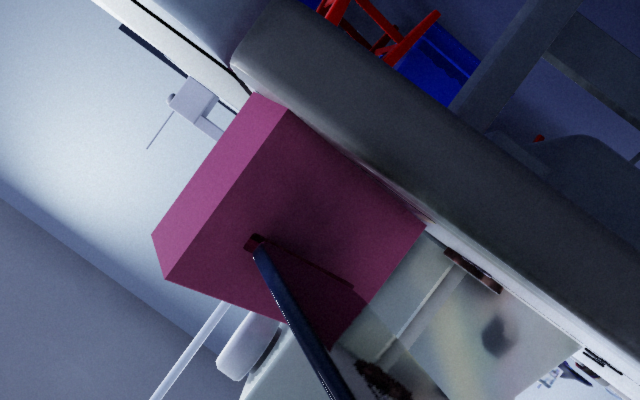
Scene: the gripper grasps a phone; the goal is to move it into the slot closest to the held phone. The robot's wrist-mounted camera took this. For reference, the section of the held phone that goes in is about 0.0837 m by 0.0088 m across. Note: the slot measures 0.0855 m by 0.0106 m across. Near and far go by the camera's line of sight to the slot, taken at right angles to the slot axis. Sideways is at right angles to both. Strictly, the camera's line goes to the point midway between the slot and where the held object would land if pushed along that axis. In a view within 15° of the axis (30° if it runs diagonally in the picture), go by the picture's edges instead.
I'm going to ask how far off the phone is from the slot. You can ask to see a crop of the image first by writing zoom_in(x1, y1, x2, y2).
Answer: zoom_in(170, 60, 510, 400)
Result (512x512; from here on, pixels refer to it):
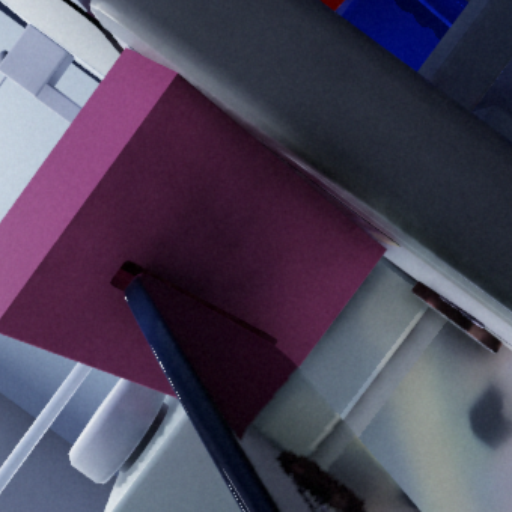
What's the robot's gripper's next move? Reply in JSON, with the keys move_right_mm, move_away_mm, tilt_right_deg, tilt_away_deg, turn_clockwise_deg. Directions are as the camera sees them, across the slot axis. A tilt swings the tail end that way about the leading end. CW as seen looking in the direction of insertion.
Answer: {"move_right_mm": -0.3, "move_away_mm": -0.1, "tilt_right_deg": 2, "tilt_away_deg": 4, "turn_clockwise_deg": 0}
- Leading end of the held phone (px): (207, 319)
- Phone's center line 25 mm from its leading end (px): (236, 357)
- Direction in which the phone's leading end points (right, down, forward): [-0.41, -0.37, 0.84]
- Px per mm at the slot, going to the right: 2.7
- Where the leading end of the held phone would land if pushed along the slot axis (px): (204, 314)
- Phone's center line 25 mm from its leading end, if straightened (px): (240, 357)
